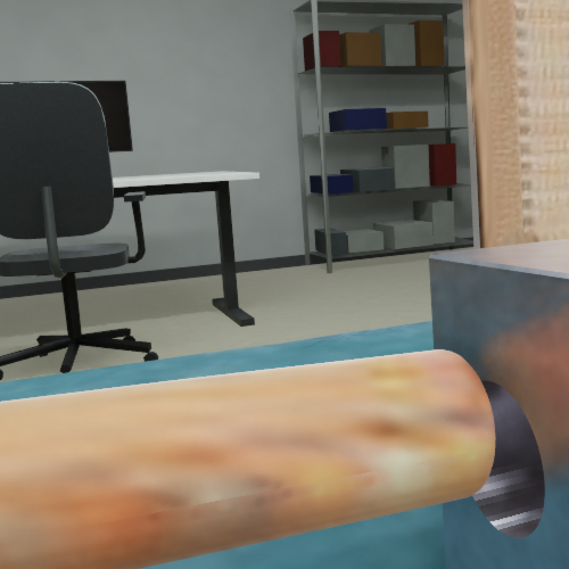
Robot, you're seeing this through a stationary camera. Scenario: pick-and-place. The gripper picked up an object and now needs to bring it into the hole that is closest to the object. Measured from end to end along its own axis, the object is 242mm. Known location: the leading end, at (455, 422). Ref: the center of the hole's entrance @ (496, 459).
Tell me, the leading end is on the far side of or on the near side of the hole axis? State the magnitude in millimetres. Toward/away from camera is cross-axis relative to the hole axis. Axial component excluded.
0 mm
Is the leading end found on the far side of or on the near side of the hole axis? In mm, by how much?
0 mm
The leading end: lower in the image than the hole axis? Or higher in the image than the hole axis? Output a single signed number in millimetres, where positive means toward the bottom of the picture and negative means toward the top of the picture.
-8
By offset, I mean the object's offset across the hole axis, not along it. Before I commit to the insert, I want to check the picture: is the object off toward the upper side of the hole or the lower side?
It's off toward the upper side in the picture.
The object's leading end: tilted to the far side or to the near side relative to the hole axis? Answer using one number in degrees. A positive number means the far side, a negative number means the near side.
5
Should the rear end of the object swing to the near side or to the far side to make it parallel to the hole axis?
Far side
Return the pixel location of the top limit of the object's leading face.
(440, 350)
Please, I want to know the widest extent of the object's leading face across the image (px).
149
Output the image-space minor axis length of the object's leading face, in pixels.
79
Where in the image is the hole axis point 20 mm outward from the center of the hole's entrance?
(394, 483)
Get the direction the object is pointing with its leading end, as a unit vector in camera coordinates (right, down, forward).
[0.89, -0.06, 0.46]
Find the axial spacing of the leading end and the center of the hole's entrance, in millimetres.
6
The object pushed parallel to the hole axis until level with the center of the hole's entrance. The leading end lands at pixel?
(484, 416)
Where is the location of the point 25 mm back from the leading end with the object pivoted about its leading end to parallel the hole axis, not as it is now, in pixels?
(321, 450)
